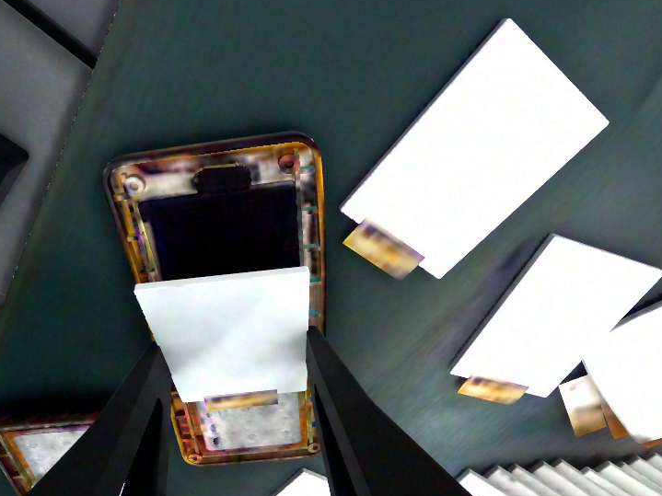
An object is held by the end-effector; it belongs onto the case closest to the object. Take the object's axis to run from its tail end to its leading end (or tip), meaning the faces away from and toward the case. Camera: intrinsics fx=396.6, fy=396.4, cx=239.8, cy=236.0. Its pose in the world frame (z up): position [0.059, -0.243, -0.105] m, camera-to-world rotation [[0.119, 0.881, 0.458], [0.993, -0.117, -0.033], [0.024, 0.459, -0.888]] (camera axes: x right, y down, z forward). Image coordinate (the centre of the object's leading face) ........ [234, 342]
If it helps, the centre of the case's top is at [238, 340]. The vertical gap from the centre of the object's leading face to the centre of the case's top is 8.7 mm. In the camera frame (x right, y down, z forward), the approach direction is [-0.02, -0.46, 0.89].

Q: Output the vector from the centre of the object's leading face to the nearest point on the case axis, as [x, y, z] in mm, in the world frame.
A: [7.2, 0.6, 0.0]
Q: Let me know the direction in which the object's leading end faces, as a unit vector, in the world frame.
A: [-0.26, 0.00, -0.97]
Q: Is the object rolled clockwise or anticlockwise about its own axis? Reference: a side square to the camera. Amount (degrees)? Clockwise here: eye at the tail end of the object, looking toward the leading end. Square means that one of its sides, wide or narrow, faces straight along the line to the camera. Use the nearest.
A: anticlockwise, 5°
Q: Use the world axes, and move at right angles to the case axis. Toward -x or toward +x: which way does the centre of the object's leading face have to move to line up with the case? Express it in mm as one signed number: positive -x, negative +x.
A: -7.2
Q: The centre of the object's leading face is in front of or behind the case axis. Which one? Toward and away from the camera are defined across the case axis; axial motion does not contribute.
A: in front
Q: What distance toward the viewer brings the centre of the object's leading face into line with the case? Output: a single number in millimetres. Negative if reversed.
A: -7.1
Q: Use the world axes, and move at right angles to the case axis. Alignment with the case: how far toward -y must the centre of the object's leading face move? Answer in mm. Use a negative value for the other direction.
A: -0.6
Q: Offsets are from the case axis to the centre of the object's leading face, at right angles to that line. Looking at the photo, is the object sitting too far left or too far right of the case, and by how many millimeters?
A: Too far left, 1.3 mm
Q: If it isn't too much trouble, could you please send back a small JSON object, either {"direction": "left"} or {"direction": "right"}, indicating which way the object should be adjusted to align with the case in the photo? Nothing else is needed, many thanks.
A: {"direction": "right"}
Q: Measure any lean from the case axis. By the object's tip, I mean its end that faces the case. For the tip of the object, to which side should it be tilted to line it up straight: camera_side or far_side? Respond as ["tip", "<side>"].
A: ["tip", "far_side"]
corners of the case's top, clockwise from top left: [92, 159], [323, 130], [331, 455], [185, 469]
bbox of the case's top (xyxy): [92, 130, 331, 469]
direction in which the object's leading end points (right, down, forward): [-0.05, -0.67, 0.74]
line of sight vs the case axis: 42°
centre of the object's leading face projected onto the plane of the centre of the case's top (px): [233, 322]
